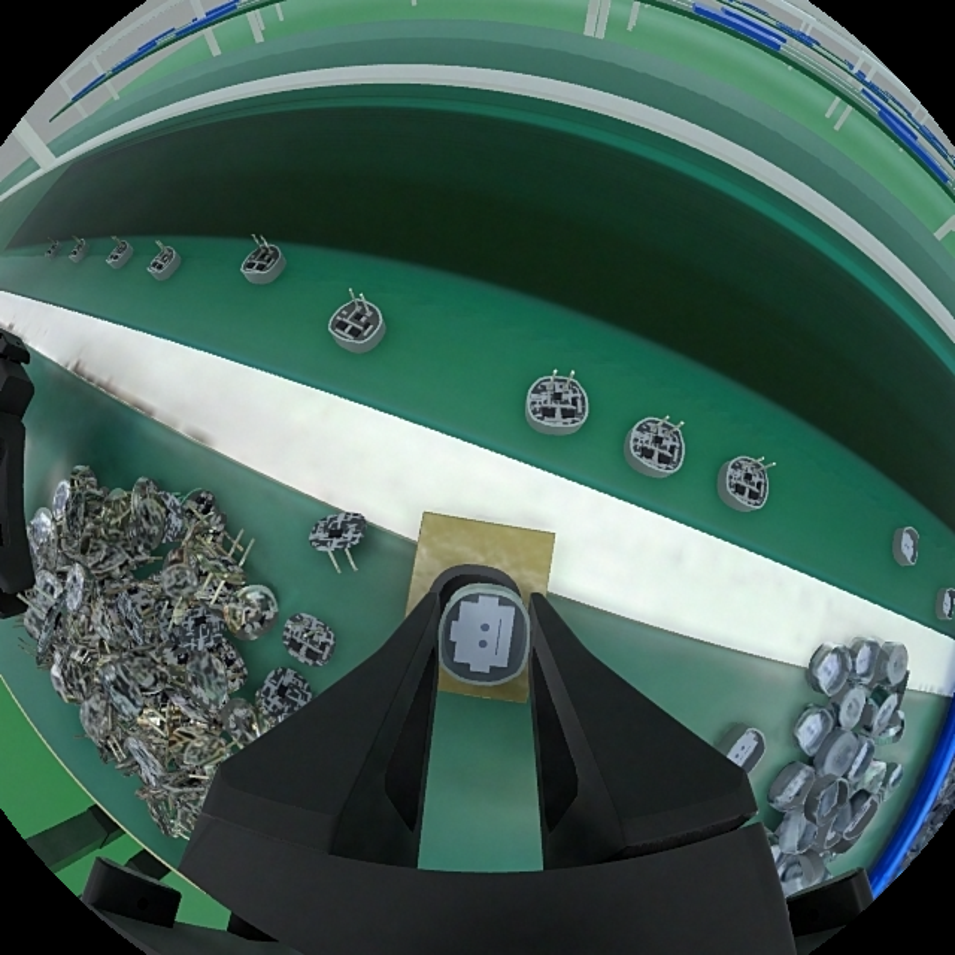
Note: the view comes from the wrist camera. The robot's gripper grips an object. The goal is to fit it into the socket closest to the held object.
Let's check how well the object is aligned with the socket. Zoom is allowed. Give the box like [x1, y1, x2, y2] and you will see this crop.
[390, 520, 570, 700]
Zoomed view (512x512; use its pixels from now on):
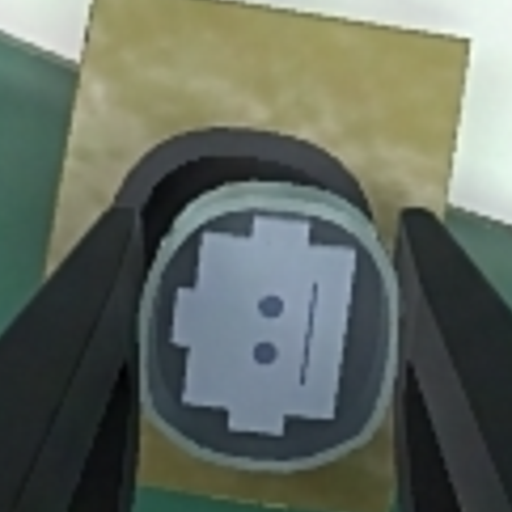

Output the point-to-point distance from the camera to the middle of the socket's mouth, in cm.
14.7 cm

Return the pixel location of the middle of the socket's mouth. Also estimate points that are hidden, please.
(236, 283)

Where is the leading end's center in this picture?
(268, 312)

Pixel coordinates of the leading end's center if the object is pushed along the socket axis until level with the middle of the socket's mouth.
(266, 283)

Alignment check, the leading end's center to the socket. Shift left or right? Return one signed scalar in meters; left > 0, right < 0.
0.004

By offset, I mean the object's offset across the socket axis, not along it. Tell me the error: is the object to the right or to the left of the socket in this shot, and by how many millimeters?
To the right, 4 millimeters
